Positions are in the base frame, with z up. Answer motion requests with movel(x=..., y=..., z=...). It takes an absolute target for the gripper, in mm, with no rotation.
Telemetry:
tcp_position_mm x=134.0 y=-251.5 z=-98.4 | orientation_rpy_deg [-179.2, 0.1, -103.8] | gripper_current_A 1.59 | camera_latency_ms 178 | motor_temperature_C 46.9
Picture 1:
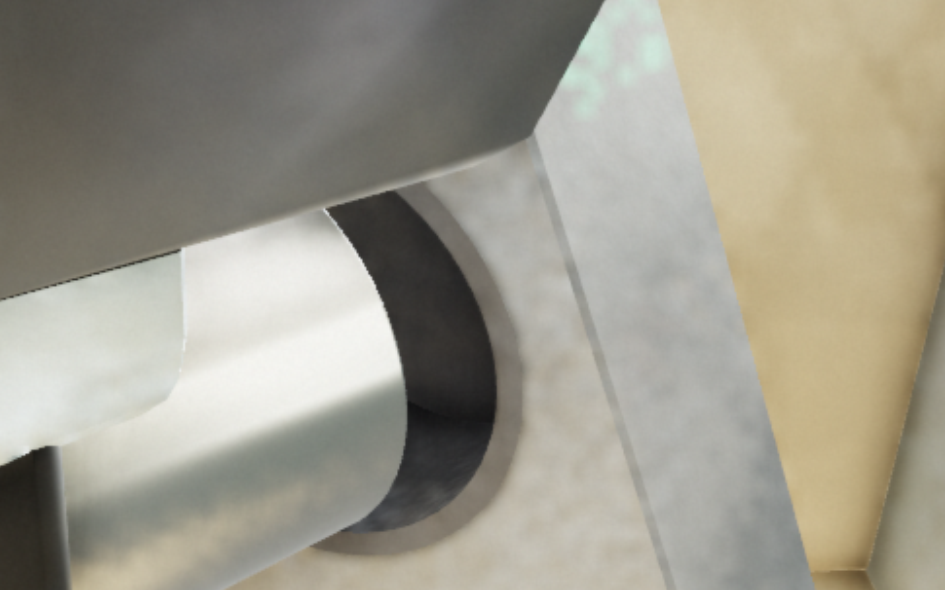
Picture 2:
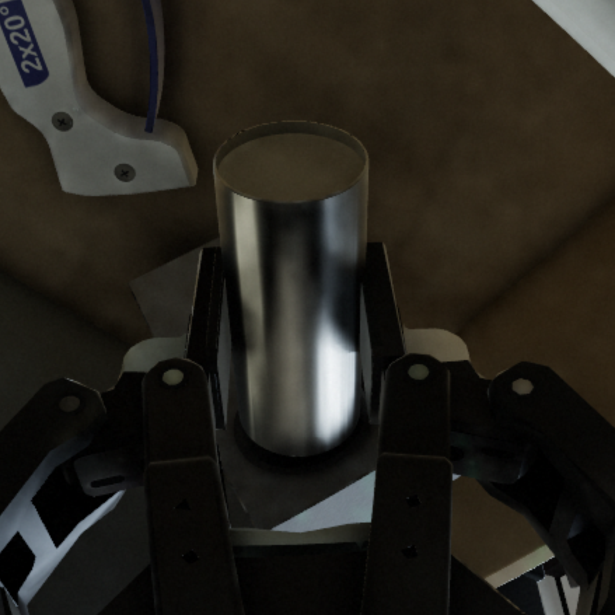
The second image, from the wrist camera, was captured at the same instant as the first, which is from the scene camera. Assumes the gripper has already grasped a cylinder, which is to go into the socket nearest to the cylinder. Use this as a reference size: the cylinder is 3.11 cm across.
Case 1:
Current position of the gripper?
x=134.0 y=-251.5 z=-98.4
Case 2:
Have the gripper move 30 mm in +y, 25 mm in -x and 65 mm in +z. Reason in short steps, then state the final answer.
Now at x=134.0 y=-251.5 z=-98.4
Move by x=-25.0 y=30.0 z=65.0
x: 134.0 - 25.0 = 109.0
y: -251.5 + 30.0 = -221.5
z: -98.4 + 65.0 = -33.4
Answer: movel(x=109.0, y=-221.5, z=-33.4)
